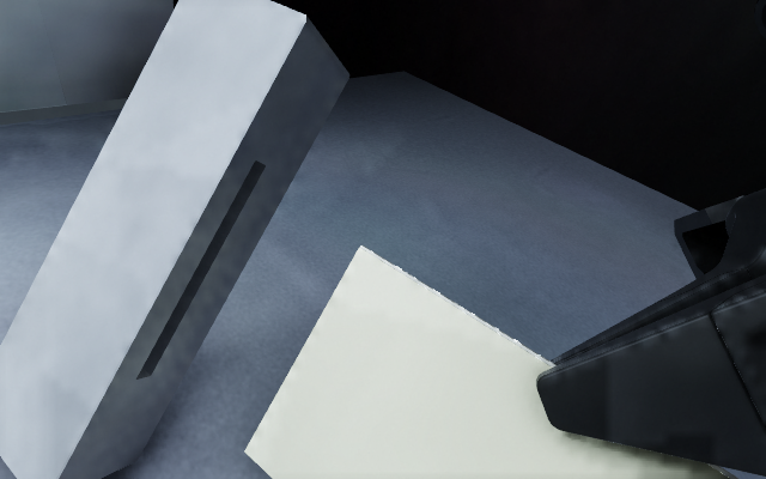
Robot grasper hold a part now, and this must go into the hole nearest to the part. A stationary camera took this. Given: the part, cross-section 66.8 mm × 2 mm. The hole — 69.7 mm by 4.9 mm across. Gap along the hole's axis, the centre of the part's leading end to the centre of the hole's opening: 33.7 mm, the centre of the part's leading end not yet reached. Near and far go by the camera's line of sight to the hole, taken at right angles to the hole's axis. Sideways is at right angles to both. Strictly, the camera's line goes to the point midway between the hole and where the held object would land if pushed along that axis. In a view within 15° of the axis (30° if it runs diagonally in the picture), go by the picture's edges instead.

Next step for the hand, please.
Shift the part 11.2 mm toward the viewer. Then push it straight in.
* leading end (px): (302, 348)
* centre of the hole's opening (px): (201, 272)
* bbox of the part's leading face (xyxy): [243, 245, 362, 450]
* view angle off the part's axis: 70.8°
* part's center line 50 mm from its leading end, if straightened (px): (460, 470)
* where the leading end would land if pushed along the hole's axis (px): (220, 285)
